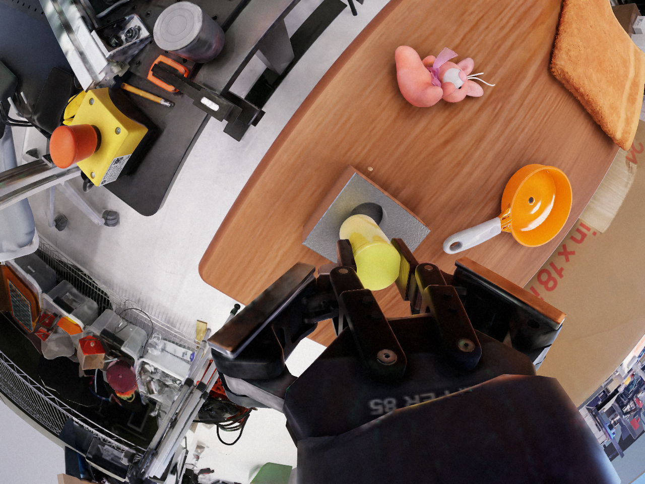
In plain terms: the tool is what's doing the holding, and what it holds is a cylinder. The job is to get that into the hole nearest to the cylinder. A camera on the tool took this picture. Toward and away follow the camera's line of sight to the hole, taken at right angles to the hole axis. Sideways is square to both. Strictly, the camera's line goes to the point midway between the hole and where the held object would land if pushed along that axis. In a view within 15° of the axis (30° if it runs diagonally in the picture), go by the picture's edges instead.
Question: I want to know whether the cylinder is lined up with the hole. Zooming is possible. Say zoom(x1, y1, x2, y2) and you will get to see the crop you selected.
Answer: zoom(290, 190, 410, 310)
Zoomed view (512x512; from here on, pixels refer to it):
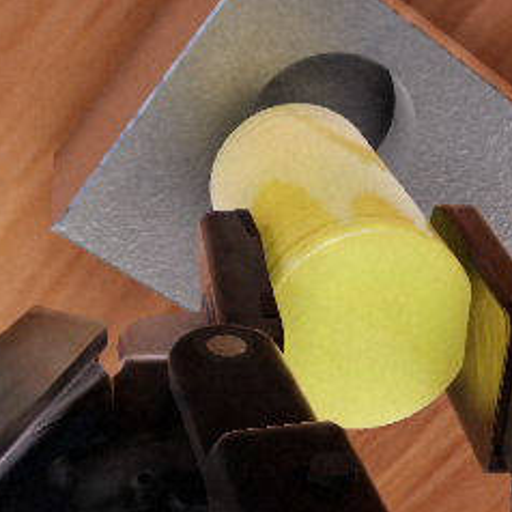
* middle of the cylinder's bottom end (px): (293, 183)
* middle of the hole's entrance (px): (331, 137)
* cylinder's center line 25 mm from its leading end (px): (319, 235)
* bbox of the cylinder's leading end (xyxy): [209, 102, 374, 261]
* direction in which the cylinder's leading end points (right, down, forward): [-0.04, -0.35, 0.94]
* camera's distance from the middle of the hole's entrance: 21.5 cm
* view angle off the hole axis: 24 degrees
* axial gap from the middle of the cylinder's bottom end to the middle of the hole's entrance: 8 mm
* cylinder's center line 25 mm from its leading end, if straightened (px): (319, 247)
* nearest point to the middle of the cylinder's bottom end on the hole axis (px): (339, 152)
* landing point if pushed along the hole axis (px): (286, 166)

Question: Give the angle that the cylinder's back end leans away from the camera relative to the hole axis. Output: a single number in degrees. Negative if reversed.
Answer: -4

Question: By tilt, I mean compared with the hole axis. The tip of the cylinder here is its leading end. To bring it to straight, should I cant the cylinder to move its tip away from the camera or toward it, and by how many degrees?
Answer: Tip toward the camera, 4°

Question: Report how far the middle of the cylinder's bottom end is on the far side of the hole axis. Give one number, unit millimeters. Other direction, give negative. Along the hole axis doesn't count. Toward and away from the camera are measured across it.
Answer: 1

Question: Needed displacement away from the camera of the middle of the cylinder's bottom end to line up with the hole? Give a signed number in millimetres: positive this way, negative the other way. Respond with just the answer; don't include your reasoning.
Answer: -1

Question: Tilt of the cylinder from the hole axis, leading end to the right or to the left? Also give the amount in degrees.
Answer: left, 2 degrees

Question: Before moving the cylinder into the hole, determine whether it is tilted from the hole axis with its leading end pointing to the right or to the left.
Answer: left
